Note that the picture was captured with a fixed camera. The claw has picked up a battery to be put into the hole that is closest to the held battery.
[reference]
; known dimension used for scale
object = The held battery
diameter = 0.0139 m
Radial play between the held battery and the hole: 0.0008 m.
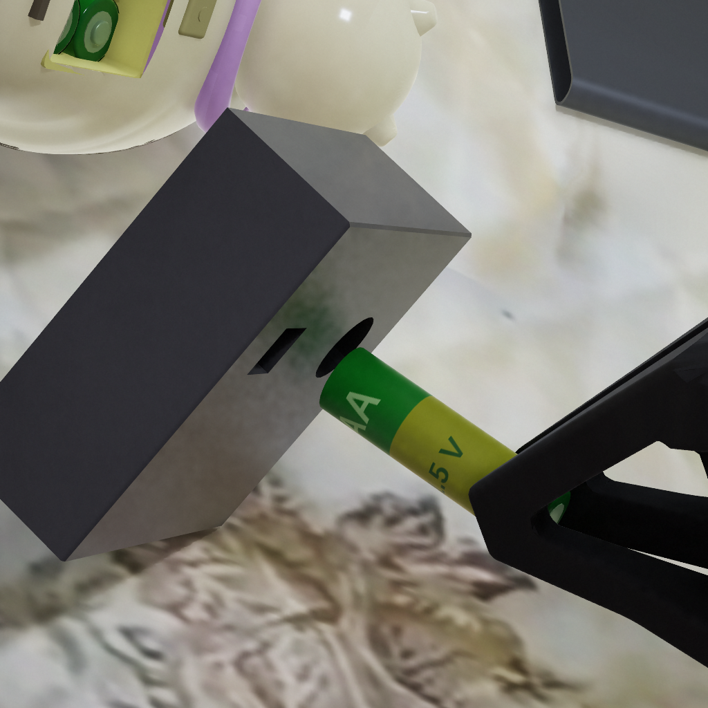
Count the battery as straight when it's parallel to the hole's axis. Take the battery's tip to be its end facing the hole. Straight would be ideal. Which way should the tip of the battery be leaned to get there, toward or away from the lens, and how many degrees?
Toward the lens, 7°
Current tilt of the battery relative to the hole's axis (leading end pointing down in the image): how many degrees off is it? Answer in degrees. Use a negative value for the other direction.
8
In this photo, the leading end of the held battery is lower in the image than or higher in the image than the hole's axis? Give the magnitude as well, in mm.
Lower, 4.7 mm
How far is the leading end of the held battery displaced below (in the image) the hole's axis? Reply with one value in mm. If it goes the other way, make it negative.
4.7
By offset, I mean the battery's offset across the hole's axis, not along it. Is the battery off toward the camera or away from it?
toward
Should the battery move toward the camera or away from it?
away
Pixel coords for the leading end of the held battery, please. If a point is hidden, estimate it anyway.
(336, 374)
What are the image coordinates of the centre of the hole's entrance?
(344, 347)
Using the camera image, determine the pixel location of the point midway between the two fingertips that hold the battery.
(504, 503)
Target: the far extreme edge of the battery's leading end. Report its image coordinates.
(345, 381)
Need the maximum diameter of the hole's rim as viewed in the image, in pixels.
82 px
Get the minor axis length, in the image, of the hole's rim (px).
18 px
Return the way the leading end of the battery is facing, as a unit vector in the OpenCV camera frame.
[-0.78, -0.54, 0.32]
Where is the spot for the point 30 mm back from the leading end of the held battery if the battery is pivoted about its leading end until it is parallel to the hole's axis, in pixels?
(449, 482)
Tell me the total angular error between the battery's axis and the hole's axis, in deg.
11°
